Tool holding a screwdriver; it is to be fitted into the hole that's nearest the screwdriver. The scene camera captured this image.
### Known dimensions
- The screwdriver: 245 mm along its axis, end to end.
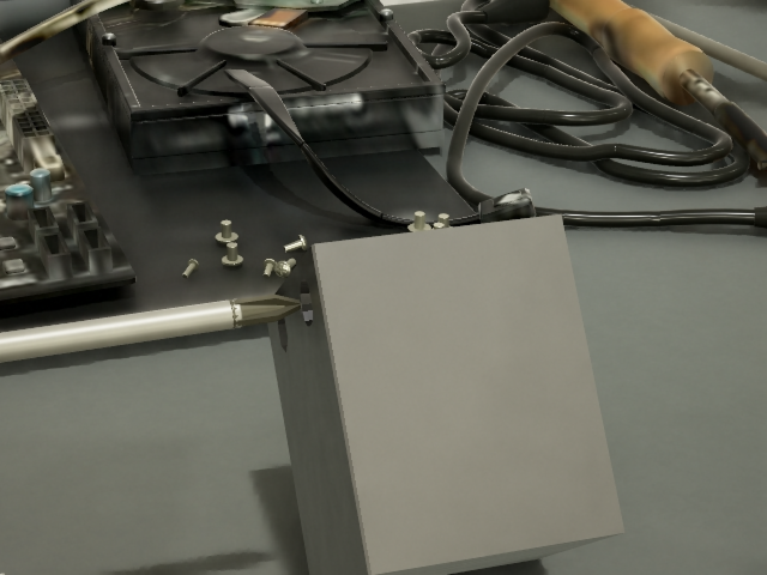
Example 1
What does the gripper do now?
It's lined up and straight, so push it straight in.
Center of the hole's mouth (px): [306, 303]
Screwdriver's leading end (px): [300, 304]
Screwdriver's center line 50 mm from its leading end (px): [43, 341]
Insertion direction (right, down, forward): [0.96, -0.12, 0.25]
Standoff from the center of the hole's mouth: 1.3 mm
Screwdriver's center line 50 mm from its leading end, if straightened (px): [43, 337]
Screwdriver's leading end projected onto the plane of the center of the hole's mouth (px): [306, 303]
